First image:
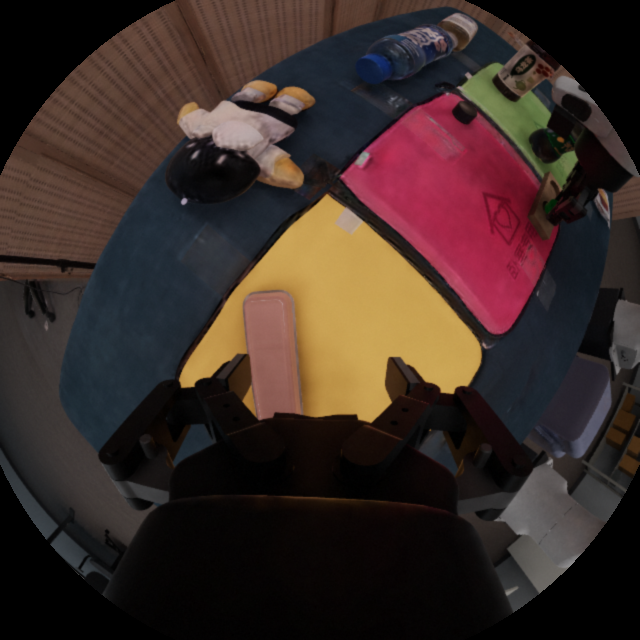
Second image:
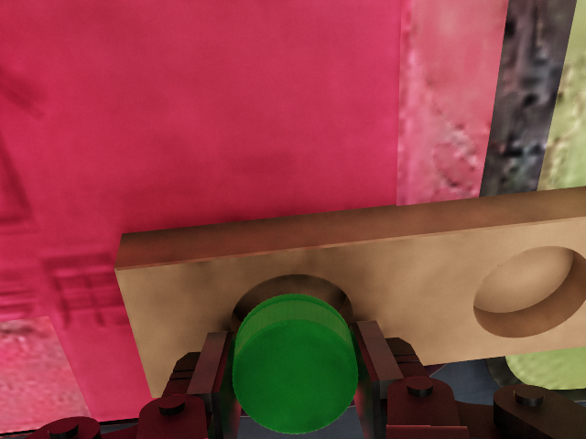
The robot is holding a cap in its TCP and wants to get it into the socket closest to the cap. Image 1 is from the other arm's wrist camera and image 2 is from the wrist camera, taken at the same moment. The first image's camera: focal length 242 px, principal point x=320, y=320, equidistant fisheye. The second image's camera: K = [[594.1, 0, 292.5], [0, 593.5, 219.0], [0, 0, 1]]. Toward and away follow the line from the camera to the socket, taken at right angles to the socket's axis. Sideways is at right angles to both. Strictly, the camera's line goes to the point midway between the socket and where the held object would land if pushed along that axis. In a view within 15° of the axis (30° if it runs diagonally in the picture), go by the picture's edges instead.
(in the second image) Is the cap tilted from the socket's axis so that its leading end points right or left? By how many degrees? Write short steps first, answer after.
Leading end at x=293, y=347
10 mm back along its center line: x=294, y=365
If it were straight, that would be at x=297, y=376
The difference has a component of 1.5 px left
At about 4.06 px/mm, that's 1.5 / 4.06 = 0.4 mm
Its back end leans asin(0.4 / 10) = 2° that way, so its leading end points right
So: 2° right
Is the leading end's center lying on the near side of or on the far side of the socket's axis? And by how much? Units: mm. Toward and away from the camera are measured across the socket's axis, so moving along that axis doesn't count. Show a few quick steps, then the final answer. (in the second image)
The second image: leading end at x=293, y=347, socket at x=292, y=322
The first image: leading end at x=551, y=212, socket at x=548, y=210
Let g be the gap along the axis, d the offset away from the second image's camera, and s the offset to the right in the second image
s ≈ -0.6 mm
In the second image it looks 6.4 mm out along the axis: 0.69 g + 0.72 d = 6.4
In the first image it looks 3.5 mm across the axis (down is positive): 0.86 d - 0.52 s = 3.5
Solving: g = 5.4 mm, d = 3.7 mm
So: 3.7 mm to the far side
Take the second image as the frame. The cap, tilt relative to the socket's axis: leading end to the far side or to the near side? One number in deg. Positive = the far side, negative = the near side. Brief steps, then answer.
Leading end at x=293, y=347
10 mm back along its center line: x=294, y=365
If it were straight, that would be at x=297, y=376
The difference has a component of 9.5 px to the near side
At about 2.77 px/mm, that's 9.5 / 2.77 = 3.4 mm
Its back end leans asin(3.4 / 10) = 20° that way, so its leading end points to the far side
So: 20
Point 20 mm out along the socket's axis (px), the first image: x=557, y=208
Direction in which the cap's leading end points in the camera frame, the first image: [0.25, 0.07, 0.96]
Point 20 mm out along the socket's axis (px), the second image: x=300, y=380
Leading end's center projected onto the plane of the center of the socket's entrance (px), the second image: x=291, y=332
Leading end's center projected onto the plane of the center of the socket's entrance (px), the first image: x=549, y=212
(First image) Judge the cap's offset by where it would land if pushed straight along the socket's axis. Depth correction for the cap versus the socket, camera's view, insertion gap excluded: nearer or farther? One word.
nearer
